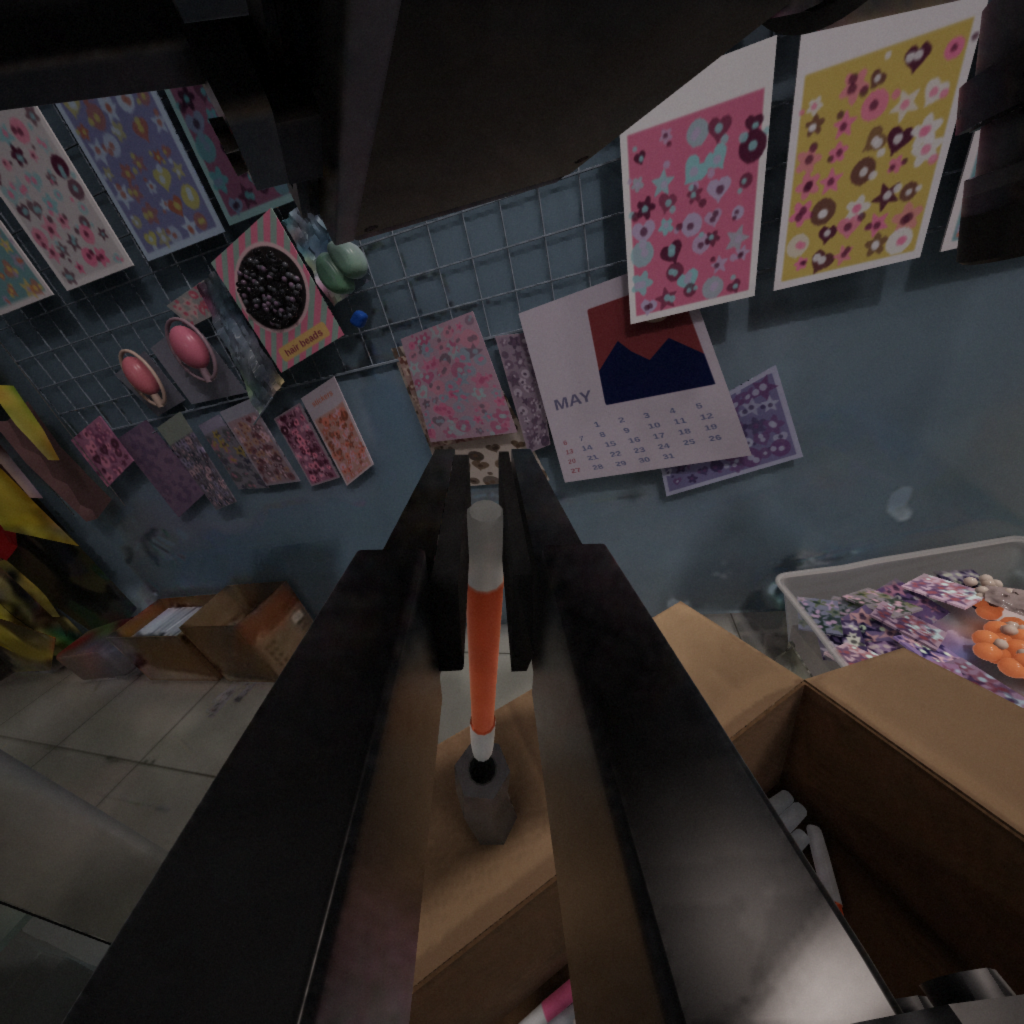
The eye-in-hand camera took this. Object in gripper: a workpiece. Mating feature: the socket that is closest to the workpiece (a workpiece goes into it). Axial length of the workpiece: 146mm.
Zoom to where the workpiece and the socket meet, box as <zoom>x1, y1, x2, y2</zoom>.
<zoom>430, 690, 550, 810</zoom>
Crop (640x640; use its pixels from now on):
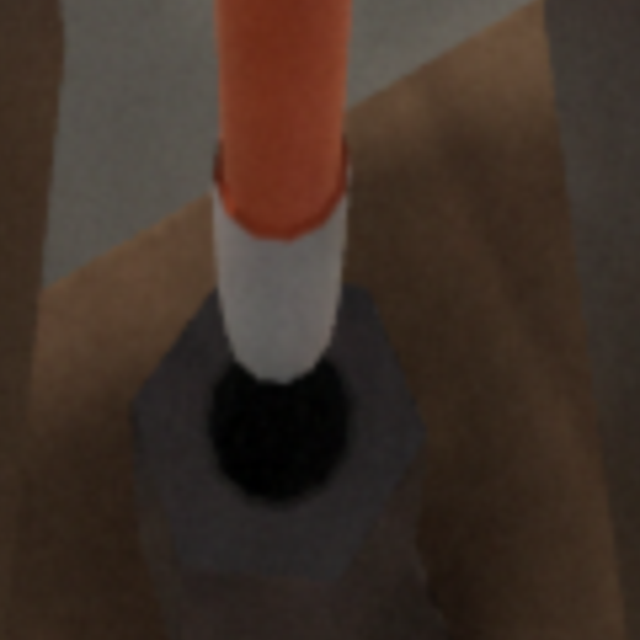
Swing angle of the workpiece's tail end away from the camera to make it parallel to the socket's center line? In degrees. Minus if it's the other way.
9
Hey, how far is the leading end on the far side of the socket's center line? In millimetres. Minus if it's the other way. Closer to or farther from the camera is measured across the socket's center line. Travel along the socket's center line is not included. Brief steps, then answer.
Leading end at (279, 326), socket at (279, 417)
Gap along the axis ≈ 24.4 mm
Pushed straight in, it lands at (275, 449)
Its miss has a component of 32.2 px closer to the camera
Scale that way ≈ 12.68 px/mm
Offset = 32.2 / 12.68 = 2.5 mm
Answer: -2.5
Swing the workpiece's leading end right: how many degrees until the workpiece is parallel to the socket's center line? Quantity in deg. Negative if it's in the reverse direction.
0
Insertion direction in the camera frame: [-0.06, 0.83, 0.56]
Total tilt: 9°
